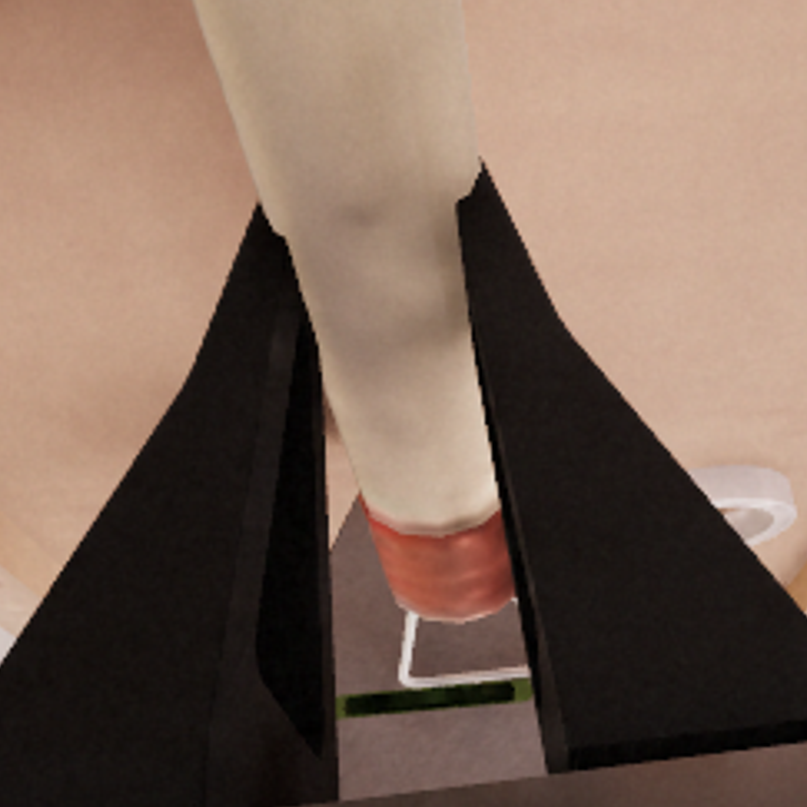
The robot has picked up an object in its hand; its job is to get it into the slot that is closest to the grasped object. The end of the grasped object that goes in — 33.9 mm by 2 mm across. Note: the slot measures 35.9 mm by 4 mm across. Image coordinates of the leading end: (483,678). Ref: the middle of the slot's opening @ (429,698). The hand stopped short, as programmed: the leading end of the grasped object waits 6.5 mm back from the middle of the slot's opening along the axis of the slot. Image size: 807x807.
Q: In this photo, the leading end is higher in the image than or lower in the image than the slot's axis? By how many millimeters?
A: 3.0 mm higher
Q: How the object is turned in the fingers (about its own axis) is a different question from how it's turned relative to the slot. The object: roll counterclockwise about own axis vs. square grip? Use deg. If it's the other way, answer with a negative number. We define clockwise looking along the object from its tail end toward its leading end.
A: -1
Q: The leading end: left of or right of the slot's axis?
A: right
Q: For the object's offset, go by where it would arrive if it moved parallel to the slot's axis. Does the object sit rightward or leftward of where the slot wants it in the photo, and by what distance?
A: Rightward, 11.5 mm
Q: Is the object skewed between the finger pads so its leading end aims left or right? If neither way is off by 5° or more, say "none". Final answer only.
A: none
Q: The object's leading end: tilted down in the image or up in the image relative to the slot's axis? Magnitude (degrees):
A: 8° down
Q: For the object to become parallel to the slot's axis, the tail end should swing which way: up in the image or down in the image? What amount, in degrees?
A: 8° down
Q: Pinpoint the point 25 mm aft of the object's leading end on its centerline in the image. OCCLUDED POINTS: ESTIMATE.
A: (473,633)
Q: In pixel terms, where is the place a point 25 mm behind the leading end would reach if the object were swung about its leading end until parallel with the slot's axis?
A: (479,652)
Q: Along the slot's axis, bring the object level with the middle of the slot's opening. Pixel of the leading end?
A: (484,684)
